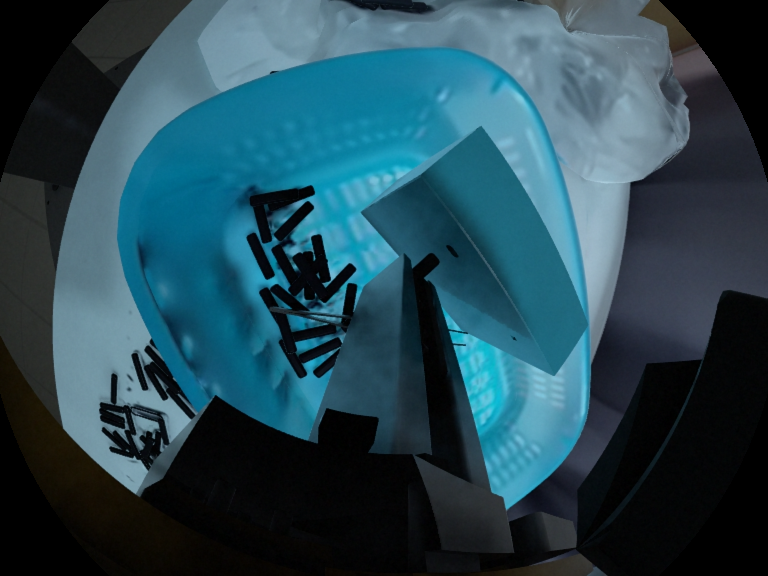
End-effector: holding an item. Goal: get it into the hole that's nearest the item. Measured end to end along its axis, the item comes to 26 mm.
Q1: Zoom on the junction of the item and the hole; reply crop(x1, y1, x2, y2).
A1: crop(380, 200, 480, 300)
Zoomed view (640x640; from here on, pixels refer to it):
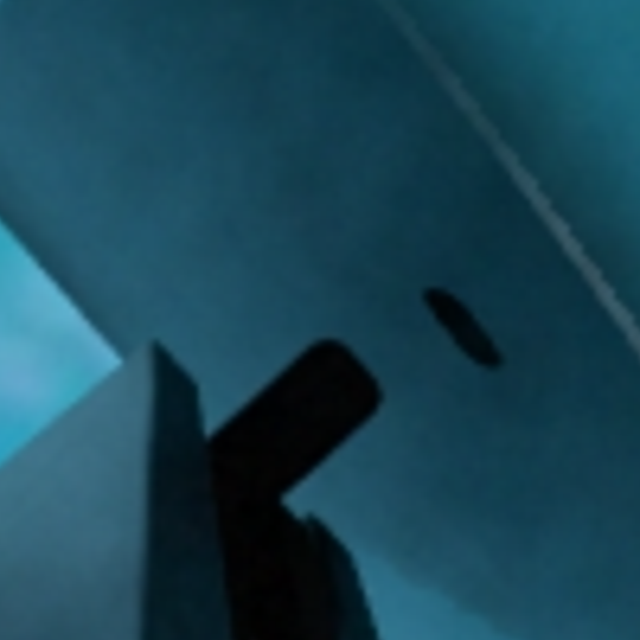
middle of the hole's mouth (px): (463, 328)
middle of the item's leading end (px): (361, 362)
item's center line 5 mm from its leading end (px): (295, 422)
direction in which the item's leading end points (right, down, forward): [0.73, -0.67, -0.15]
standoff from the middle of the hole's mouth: 5.6 mm
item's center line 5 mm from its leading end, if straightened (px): (301, 423)
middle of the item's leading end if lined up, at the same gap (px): (398, 396)
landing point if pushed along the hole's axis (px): (426, 295)
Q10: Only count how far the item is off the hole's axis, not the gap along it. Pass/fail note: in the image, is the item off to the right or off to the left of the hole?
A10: Off to the left
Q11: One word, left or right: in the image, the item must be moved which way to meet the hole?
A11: right
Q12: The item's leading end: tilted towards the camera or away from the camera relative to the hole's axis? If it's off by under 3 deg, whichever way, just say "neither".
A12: towards
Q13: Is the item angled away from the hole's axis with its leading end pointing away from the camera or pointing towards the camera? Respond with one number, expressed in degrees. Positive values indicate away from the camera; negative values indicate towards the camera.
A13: -15
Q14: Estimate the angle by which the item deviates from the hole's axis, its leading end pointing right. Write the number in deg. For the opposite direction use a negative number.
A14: 4
